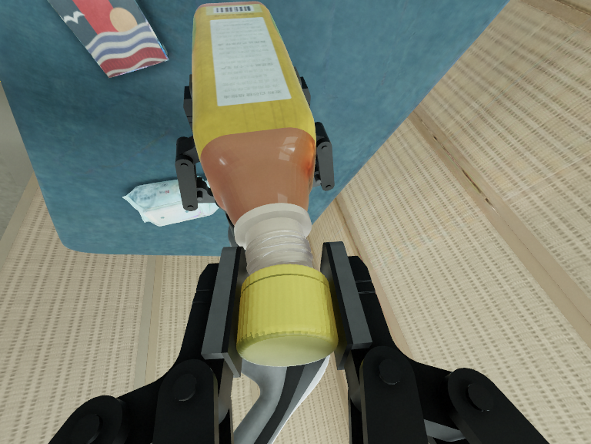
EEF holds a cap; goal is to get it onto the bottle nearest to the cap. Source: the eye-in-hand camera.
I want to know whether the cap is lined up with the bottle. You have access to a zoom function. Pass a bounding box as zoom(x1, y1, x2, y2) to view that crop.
zoom(200, 200, 380, 380)
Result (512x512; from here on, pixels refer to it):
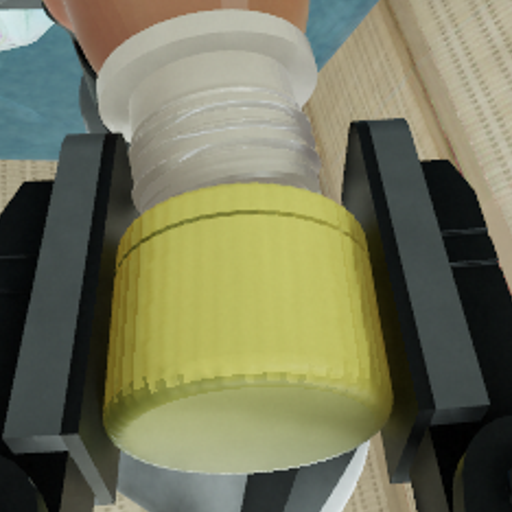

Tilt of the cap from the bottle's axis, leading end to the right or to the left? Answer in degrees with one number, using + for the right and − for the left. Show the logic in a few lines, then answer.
Leading end at (242, 251)
20 mm back along its center line: (250, 420)
If it were straight, that would be at (277, 425)
The difference has a component of 25.7 px to the left
At about 9.3 px/mm, that's 25.7 / 9.3 = 2.8 mm
Its back end leans asin(2.8 / 20) = 8° that way, so its leading end points to the right
Final answer: +8

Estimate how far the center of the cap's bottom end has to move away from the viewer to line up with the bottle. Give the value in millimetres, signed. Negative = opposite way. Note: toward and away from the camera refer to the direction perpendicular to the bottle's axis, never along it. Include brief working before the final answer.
Leading end at (242, 251), bottle at (233, 212)
Gap along the axis ≈ 7.5 mm
Pushed straight on, it lands at (231, 196)
Its miss has a component of 16.4 px toward the viewer
Scale that way ≈ 2.8 px/mm
Offset = 16.4 / 2.8 = 5.9 mm
Final answer: +5.9

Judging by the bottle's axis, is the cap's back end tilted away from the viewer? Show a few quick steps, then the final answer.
If it were straight, the cap would be seen about 72° from end-on
It's seen about 60° from end-on
Its back end leans 72 - 60 = 12° toward the viewer, so its leading end points away from the viewer
Final answer: No
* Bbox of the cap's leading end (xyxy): [117, 178, 365, 308]
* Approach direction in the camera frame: [-0.22, -0.82, 0.53]
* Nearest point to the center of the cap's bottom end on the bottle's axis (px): (244, 265)
